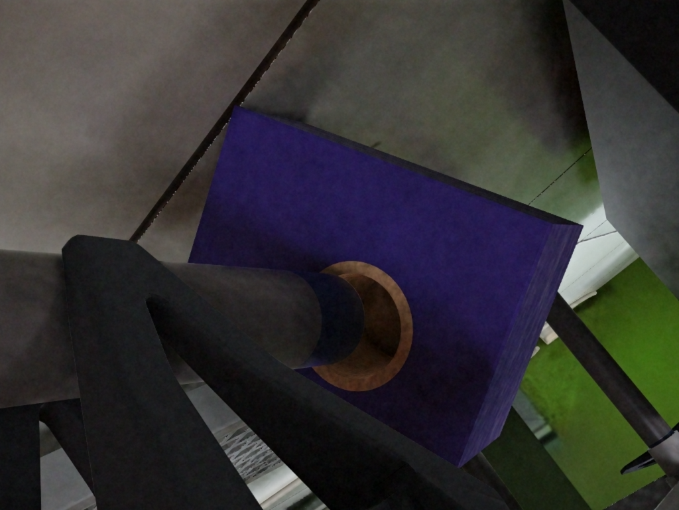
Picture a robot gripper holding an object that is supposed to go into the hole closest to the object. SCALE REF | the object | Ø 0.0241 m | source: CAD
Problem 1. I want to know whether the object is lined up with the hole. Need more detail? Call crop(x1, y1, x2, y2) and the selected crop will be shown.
crop(150, 220, 390, 460)
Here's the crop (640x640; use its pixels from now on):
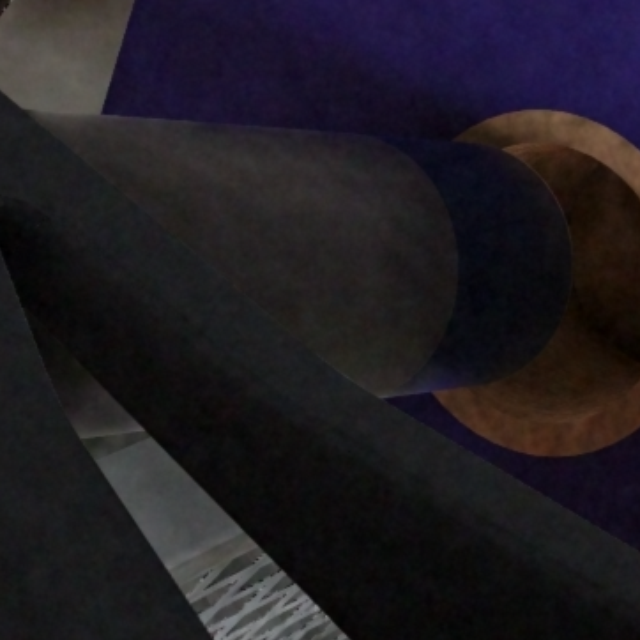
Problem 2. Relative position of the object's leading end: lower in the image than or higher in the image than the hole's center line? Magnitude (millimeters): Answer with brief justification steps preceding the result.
Leading end at (468, 263), hole at (540, 283)
Gap along the axis ≈ 8.4 mm
Pushed straight in, it lands at (508, 256)
Its miss has a component of 33.4 px up in the image
Scale that way ≈ 9.79 px/mm
Offset = 33.4 / 9.79 = 3.4 mm
Final answer: higher, 3.4 mm
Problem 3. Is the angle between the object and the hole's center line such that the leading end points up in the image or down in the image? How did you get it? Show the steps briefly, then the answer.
Leading end at (468, 263)
30 mm back along its center line: (292, 268)
If it were straight, that would be at (299, 297)
The difference has a component of 29.4 px up in the image
At about 11.59 px/mm, that's 29.4 / 11.59 = 2.5 mm
Its rear end leans asin(2.5 / 30) = 5° that way, so its leading end points down in the image
Final answer: down
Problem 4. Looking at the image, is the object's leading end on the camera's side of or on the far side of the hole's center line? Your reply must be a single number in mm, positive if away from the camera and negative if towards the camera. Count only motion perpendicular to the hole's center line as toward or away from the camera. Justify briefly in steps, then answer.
Leading end at (468, 263), hole at (540, 283)
Gap along the axis ≈ 8.4 mm
Pushed straight in, it lands at (508, 256)
Its miss has a component of 25.9 px away from the camera
Scale that way ≈ 8.59 px/mm
Offset = 25.9 / 8.59 = 3.0 mm
Final answer: 3.0
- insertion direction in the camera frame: [0.47, -0.02, 0.88]
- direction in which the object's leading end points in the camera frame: [0.49, 0.06, 0.87]
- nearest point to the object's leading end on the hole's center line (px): (501, 292)
